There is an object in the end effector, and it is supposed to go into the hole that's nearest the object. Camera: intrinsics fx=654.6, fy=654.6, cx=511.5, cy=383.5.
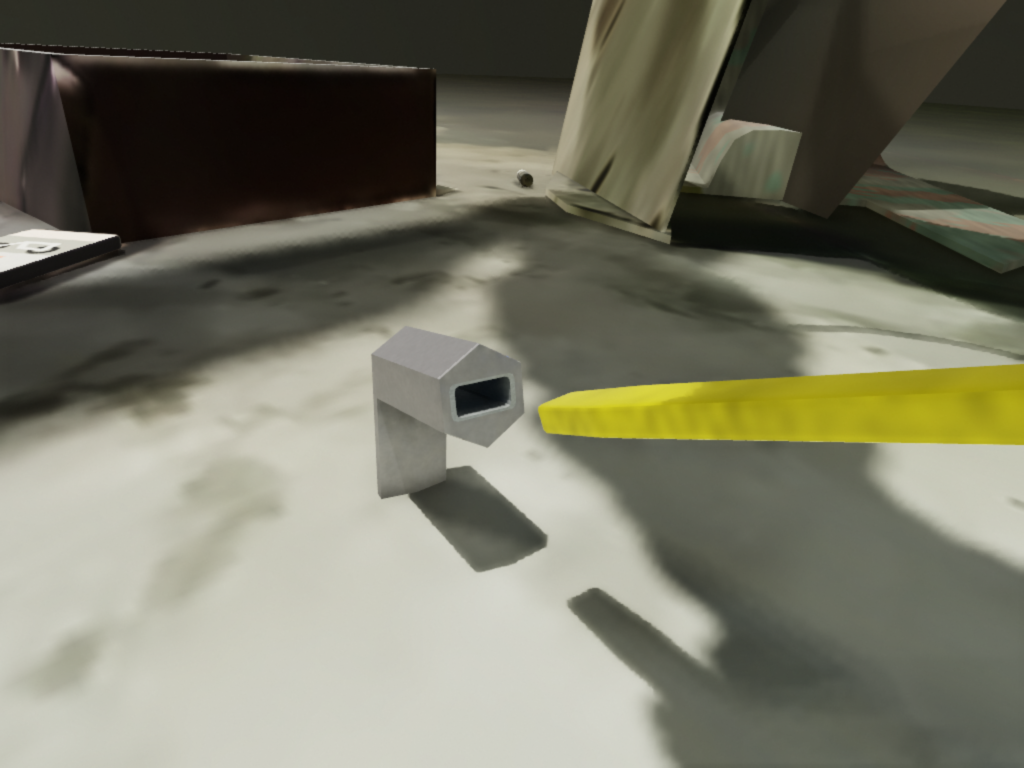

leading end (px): [557, 412]
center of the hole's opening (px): [483, 396]
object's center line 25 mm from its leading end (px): [640, 410]
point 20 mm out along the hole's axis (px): [532, 415]
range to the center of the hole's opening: 14.8 cm
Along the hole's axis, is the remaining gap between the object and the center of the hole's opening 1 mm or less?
no
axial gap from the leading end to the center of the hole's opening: 21.0 mm
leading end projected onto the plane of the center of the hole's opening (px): [504, 393]
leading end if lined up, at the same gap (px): [534, 416]
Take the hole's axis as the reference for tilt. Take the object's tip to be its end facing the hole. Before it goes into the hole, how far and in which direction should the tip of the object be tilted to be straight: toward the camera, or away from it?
5° toward the camera
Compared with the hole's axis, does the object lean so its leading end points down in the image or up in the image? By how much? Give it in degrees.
11 degrees down
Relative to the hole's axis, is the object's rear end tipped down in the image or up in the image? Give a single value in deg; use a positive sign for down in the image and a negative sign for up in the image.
-11
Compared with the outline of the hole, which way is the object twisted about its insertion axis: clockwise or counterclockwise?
It's twisted counterclockwise.
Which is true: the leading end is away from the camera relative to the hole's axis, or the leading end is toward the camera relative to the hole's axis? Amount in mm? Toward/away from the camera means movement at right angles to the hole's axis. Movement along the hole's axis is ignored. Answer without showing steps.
5.0 mm away
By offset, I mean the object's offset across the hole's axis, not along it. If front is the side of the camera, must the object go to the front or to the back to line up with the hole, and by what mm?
To the front, 5.0 mm.
